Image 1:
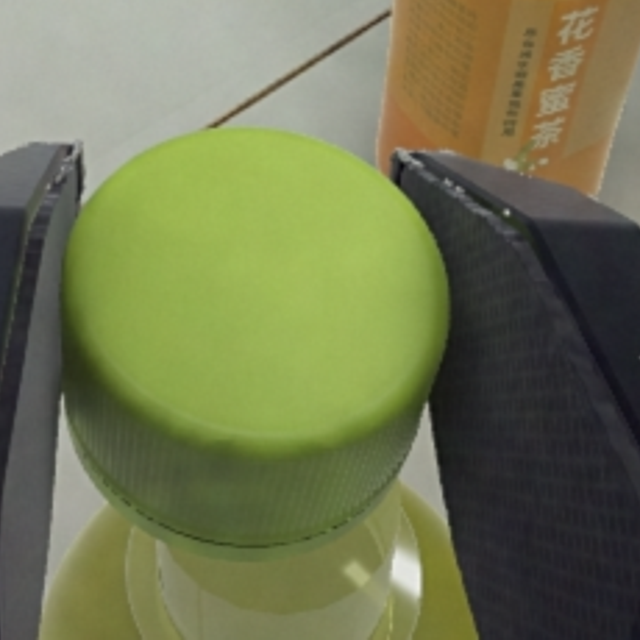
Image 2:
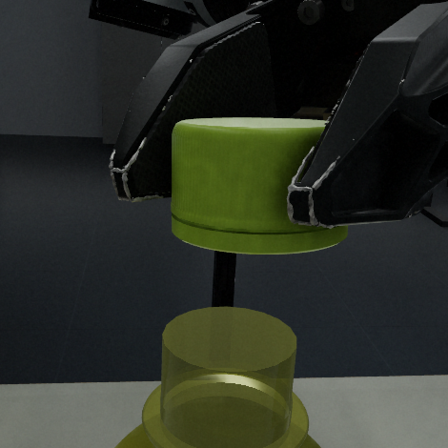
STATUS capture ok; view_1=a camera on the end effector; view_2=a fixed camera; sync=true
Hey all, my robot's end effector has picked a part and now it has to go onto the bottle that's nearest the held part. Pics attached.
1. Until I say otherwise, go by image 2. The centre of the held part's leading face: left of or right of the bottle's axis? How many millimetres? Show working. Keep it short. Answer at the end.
Leading end at (259, 231), bottle at (229, 335)
Gap along the axis ≈ 20.2 mm
Pushed straight on, it lands at (250, 338)
Its miss has a component of 21.2 px right
Scale that way ≈ 5.57 px/mm
Offset = 21.2 / 5.57 = 3.8 mm
Answer: right, 3.8 mm

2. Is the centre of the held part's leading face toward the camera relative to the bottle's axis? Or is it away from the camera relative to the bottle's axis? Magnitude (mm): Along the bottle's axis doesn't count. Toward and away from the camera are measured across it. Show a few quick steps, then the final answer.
Image 2: leading end at (259, 231), bottle at (229, 335)
Image 1: leading end at (237, 389), bottle at (275, 487)
Let g be the gap along the axis, d the offset away from image 2's camera, and s the offset to the right in image 2
s ≈ 3.8 mm
In image 2 it looks 17.5 mm out along the axis: 0.88 g + 0.47 d - 0.01 s = 17.5
In image 1 it looks 7.7 mm out along the axis: 0.46 g - 0.73 d - 0.5 s = 7.7
Solving: g = 20.2 mm, d = -0.4 mm
Answer: toward, 0.4 mm

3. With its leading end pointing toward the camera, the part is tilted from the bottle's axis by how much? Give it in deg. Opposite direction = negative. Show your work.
Leading end at (259, 231)
10 mm back along its center line: (260, 172)
If it were straight, that would be at (263, 173)
The difference has a component of 1.1 px away from the camera
At about 1.35 px/mm, that's 1.1 / 1.35 = 0.8 mm
Its top leans asin(0.8 / 10) = 5° that way, so its leading end points toward the camera
Answer: 5

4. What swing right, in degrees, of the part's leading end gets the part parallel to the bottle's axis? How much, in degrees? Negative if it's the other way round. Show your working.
Leading end at (259, 231)
10 mm back along its center line: (260, 172)
If it were straight, that would be at (263, 173)
The difference has a component of 3.0 px left
At about 6.1 px/mm, that's 3.0 / 6.1 = 0.5 mm
Its top leans asin(0.5 / 10) = 3° that way, so its leading end points right
Answer: -3
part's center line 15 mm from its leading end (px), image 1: (252, 289)
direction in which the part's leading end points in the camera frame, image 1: [-0.03, 0.69, 0.72]
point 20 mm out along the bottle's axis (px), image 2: (236, 230)
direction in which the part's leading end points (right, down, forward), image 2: [-0.01, 0.97, 0.24]
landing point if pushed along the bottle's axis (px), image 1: (240, 503)
